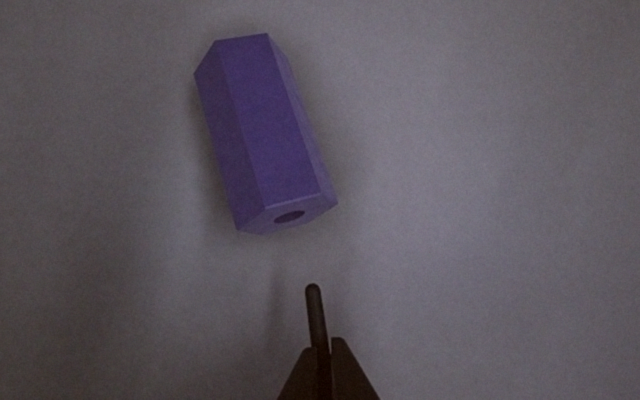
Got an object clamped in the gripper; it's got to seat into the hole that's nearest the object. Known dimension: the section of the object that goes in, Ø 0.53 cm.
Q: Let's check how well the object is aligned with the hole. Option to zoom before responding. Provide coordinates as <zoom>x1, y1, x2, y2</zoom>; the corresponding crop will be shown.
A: <zoom>210, 180, 430, 400</zoom>
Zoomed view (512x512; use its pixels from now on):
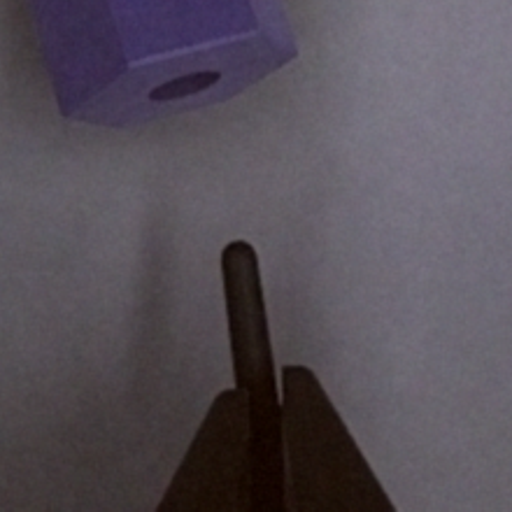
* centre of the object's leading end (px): [236, 241]
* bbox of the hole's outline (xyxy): [147, 71, 221, 100]
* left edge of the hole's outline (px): [147, 97]
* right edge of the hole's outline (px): [221, 74]
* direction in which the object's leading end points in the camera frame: [-0.13, -0.99, -0.09]
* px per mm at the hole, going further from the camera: 2.4
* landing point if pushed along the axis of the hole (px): [192, 101]
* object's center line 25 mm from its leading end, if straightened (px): [309, 474]

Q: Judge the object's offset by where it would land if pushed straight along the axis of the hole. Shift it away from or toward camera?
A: Toward

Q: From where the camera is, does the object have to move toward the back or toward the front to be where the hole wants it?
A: front

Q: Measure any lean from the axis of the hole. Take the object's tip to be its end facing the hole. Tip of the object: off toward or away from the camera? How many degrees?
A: Toward, 22°

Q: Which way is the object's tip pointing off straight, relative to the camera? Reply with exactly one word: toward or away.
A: toward

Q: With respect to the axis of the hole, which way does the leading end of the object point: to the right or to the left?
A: right

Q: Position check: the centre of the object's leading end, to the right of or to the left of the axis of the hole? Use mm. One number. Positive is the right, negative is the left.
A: 0.3
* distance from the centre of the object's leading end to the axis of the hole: 7.6 mm
